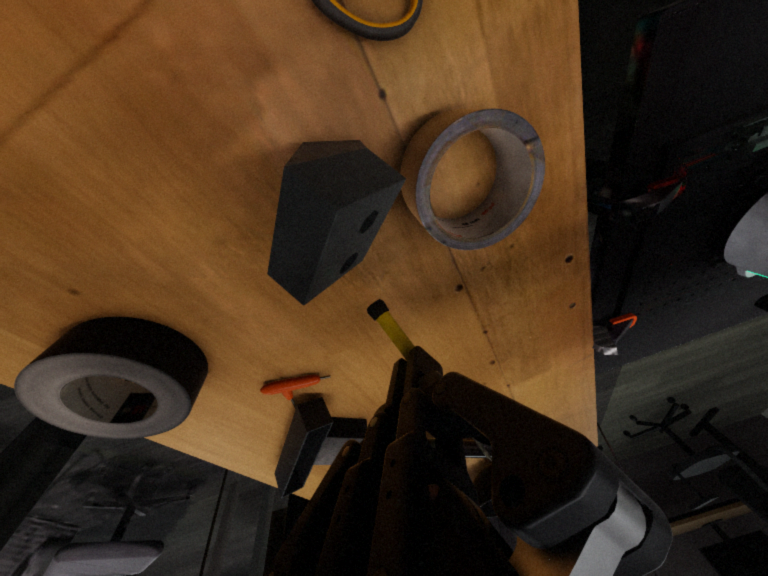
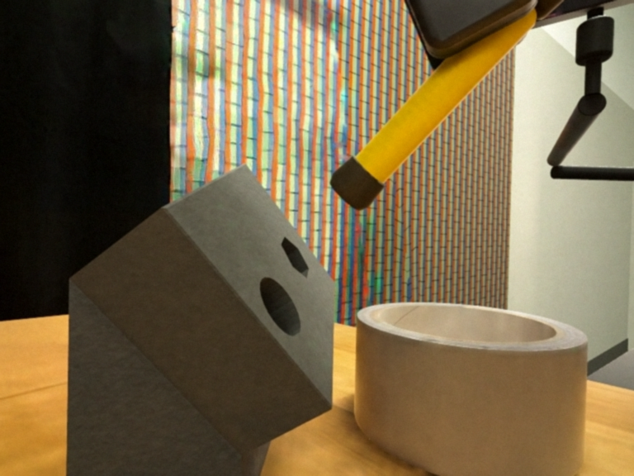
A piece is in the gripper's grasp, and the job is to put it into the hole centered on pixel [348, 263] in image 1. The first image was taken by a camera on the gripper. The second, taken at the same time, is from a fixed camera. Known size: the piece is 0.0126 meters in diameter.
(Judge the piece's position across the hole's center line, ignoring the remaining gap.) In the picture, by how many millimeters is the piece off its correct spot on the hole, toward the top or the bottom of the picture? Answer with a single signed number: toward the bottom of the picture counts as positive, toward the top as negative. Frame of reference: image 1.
+10 mm
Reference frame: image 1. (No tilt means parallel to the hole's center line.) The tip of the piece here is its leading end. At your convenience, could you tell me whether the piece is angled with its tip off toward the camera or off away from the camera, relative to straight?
Away
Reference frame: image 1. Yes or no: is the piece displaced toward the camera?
Yes
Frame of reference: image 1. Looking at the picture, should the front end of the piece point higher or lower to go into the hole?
lower
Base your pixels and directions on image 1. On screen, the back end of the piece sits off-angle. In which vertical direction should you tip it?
Up
